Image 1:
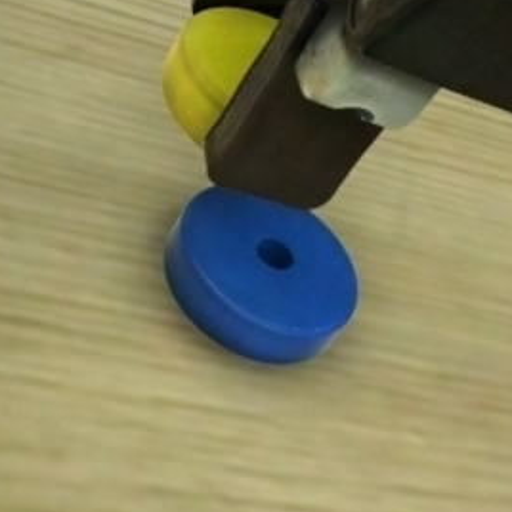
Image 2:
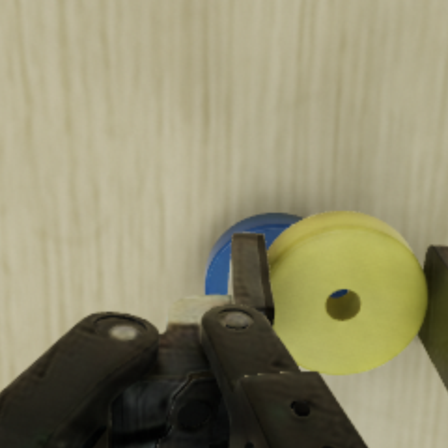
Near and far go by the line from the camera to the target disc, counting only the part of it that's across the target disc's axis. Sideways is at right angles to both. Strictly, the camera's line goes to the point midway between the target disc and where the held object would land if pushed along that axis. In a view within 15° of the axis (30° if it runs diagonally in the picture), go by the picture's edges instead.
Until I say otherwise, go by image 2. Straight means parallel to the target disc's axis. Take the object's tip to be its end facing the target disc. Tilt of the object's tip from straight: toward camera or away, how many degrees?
Toward, 2°
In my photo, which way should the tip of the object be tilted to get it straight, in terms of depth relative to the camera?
Away from the camera
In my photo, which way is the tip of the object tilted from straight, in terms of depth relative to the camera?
Toward the camera
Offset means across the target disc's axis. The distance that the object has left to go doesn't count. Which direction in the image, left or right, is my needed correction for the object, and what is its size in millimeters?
Left, 14.5 mm
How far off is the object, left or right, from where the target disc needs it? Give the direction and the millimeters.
14.5 mm right
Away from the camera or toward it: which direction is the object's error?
Toward the camera.
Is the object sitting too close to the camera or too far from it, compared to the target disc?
Too close
